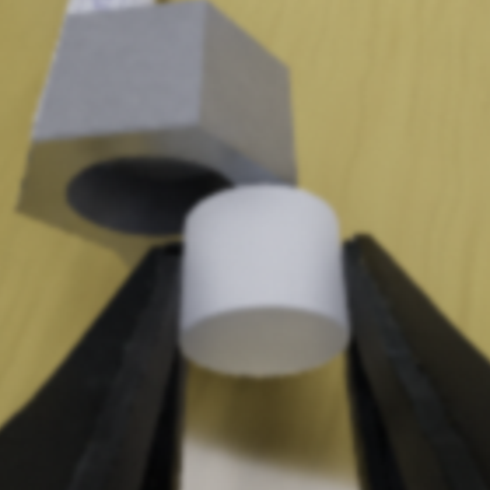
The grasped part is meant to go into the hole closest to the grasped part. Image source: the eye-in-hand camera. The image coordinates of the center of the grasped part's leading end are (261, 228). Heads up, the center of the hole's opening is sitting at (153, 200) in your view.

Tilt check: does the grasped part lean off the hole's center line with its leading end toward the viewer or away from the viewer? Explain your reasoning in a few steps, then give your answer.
If it were straight, the grasped part would be seen about 66° from end-on
It's seen about 59° from end-on
Its rear end leans 66 - 59 = 7° toward the viewer, so its leading end points away from the viewer
Answer: Away

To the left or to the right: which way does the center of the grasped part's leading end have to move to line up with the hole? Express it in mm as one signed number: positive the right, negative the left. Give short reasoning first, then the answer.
Leading end at (261, 228), hole at (153, 200)
Gap along the axis ≈ 1.4 mm
Pushed straight in, it lands at (261, 220)
Its miss has a component of 108.0 px to the right
Scale that way ≈ 6.2 px/mm
Offset = 108.0 / 6.2 = 17.4 mm
Answer: -17.4

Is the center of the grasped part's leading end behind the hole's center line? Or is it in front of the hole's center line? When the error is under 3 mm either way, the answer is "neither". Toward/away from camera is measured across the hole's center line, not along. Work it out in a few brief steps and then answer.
Leading end at (261, 228), hole at (153, 200)
Gap along the axis ≈ 1.4 mm
Pushed straight in, it lands at (261, 220)
Its miss has a component of 18.8 px away from the viewer
Scale that way ≈ 2.8 px/mm
Offset = 18.8 / 2.8 = 6.7 mm
Answer: Behind
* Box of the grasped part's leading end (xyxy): [184, 183, 337, 266]
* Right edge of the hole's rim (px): (239, 201)
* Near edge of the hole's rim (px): (148, 155)
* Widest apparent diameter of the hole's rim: 174 px
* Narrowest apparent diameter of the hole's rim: 80 px
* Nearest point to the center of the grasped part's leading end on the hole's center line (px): (152, 209)
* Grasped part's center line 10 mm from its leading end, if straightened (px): (263, 291)
